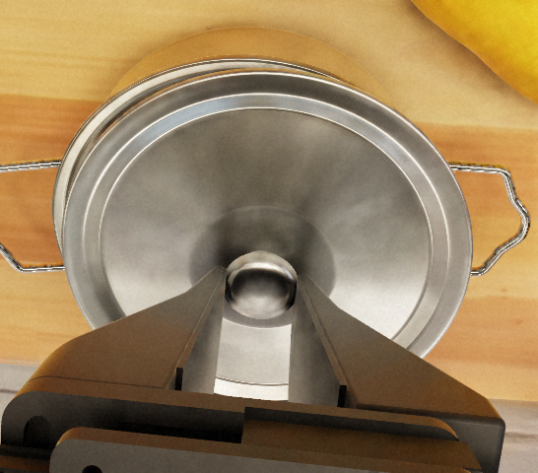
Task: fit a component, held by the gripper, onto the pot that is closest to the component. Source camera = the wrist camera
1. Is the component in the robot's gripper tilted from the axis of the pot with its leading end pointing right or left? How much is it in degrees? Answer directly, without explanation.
Right, 1 degree
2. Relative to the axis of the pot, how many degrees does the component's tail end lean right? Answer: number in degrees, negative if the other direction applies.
-1
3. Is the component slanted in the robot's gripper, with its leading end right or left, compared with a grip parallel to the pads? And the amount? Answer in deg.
0 degrees
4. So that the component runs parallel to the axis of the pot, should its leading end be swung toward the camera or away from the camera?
Toward
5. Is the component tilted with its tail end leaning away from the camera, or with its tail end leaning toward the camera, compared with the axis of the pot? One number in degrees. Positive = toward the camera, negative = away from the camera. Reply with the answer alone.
+6
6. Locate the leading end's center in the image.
(262, 260)
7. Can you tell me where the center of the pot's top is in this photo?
(243, 238)
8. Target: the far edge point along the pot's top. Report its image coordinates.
(236, 371)
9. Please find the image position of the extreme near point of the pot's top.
(252, 56)
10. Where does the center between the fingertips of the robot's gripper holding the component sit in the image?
(263, 295)
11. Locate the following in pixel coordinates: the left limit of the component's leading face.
(64, 245)
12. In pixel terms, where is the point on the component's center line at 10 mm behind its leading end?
(260, 284)
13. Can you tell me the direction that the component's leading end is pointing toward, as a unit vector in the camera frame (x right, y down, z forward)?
[0.09, -0.53, 0.85]
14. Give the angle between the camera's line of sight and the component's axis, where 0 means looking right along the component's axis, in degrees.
34 degrees
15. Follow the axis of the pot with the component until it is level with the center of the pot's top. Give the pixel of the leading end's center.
(263, 239)
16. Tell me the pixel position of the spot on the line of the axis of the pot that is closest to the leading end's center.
(241, 259)
